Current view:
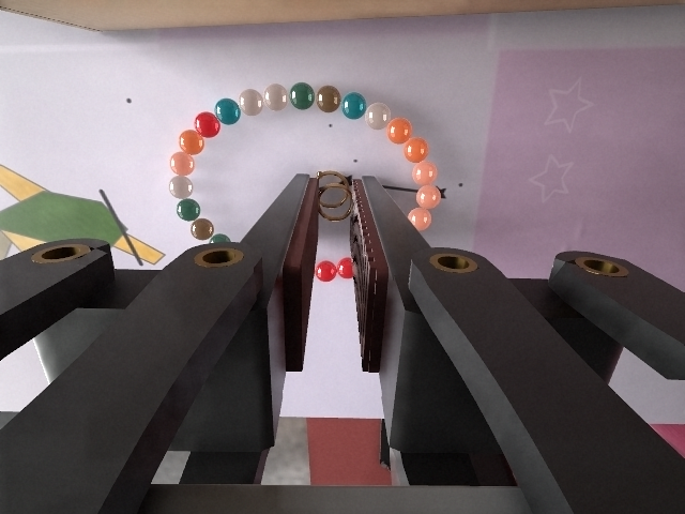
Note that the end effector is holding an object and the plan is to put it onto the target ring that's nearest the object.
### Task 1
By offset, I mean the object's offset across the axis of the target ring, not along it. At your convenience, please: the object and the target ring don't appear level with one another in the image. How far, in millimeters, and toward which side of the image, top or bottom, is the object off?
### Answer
Toward the bottom, 3.5 mm
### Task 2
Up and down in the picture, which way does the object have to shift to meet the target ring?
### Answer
Up
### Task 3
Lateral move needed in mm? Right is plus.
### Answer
-2.2 mm
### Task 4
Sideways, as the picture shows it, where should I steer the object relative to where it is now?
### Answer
Further left
